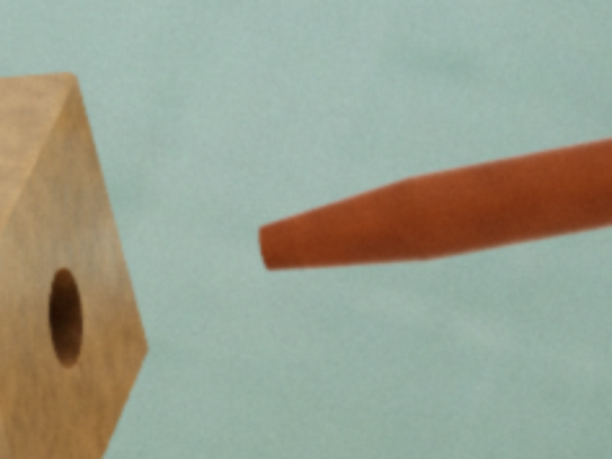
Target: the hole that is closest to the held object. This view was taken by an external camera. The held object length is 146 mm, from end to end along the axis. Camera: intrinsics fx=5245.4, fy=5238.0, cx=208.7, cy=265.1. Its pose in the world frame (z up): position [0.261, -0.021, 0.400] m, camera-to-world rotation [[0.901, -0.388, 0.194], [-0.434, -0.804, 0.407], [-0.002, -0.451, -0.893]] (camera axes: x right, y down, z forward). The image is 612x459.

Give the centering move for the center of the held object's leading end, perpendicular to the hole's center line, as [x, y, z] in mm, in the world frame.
[-1.2, -3.4, -2.2]
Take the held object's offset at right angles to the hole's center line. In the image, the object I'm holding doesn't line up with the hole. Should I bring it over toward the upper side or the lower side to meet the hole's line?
lower
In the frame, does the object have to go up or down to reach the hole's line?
It has to go down in the frame.
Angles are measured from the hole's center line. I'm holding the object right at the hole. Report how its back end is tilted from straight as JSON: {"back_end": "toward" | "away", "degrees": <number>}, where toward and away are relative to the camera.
{"back_end": "away", "degrees": 3}
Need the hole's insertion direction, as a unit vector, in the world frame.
[-0.82, 0.48, -0.30]
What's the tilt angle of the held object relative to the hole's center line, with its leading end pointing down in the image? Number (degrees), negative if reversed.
+7
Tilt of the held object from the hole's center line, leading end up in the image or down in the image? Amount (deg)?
down, 7°
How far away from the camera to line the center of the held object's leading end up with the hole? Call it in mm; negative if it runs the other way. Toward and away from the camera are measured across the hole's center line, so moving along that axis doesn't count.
+0.4
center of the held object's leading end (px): [265, 248]
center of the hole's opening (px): [65, 318]
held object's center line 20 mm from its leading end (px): [523, 197]
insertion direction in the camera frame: [-0.95, 0.06, 0.30]
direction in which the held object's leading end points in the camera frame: [-0.95, 0.19, 0.24]
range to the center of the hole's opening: 39.8 cm
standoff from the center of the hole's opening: 16.3 mm
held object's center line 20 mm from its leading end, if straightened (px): [524, 231]
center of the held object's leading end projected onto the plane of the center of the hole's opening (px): [60, 262]
